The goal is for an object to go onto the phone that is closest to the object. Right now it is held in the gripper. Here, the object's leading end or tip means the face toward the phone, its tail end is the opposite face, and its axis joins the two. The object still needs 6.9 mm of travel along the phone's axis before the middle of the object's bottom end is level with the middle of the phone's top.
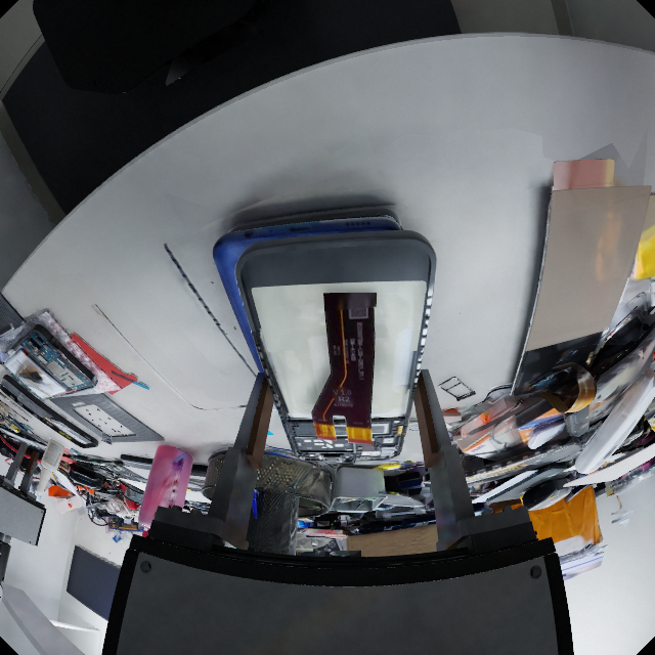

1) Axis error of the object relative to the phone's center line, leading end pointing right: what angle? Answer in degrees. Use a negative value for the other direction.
1

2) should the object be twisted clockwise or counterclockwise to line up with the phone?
counterclockwise

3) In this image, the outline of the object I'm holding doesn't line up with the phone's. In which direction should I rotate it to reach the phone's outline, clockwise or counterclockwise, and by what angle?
Counterclockwise, 2°.

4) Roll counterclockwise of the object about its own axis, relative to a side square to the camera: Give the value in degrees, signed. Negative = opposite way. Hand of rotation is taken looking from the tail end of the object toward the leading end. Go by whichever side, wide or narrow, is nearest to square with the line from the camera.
3

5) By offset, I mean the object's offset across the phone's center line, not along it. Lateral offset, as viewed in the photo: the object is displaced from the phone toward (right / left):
Right

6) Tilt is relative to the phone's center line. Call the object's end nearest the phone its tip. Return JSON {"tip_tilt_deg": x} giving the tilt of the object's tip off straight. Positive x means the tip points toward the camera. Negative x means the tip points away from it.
{"tip_tilt_deg": -4}

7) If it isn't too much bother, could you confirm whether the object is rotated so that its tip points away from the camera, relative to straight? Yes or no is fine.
Yes
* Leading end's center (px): (342, 382)
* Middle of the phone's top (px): (325, 371)
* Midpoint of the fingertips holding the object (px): (343, 384)
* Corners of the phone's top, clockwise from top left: (206, 246), (403, 226), (388, 434), (288, 437)
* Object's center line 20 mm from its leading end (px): (342, 415)
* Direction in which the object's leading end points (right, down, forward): [0.05, -0.65, 0.76]
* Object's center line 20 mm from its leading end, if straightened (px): (343, 416)
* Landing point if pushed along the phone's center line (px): (342, 372)
